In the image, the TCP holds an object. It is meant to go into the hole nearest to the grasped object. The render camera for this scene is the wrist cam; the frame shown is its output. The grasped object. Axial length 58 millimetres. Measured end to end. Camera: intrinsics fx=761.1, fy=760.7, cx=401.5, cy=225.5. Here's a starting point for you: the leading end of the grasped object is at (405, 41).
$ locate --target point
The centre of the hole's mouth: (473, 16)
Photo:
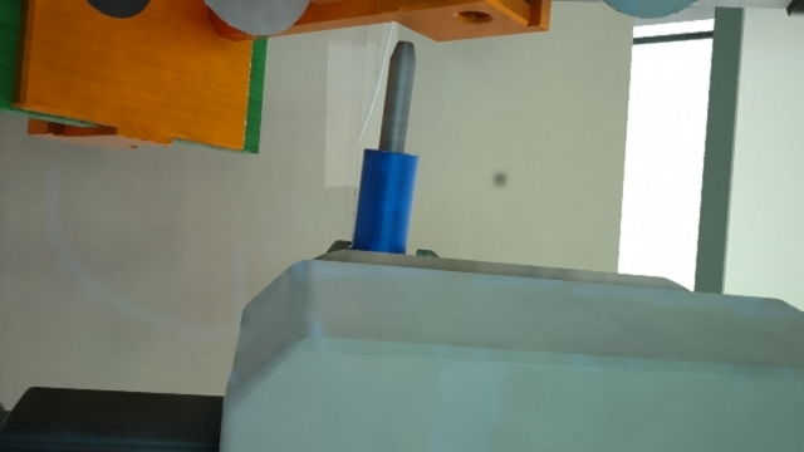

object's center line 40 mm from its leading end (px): (382, 220)
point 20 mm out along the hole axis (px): (465, 113)
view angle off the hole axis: 74 degrees
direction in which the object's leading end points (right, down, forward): [0.13, -0.98, -0.12]
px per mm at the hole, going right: 4.9
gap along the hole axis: 3.4 mm
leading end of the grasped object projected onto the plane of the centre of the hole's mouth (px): (407, 26)
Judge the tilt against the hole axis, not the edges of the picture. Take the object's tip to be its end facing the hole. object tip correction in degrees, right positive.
-3
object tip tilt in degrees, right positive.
3
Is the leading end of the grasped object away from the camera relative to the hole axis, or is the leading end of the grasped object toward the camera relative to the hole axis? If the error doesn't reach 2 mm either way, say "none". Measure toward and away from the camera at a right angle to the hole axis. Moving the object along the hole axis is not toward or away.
away
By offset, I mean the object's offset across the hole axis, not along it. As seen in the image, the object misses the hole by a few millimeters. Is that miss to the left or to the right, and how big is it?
To the left, 13.9 mm
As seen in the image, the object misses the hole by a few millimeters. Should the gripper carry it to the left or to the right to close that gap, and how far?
To the right, 13.9 mm
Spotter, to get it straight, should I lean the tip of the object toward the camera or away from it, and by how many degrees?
Away from the camera, 7°
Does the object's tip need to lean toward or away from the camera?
It needs to lean away from the camera.
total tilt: 7 degrees
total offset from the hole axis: 18.4 mm
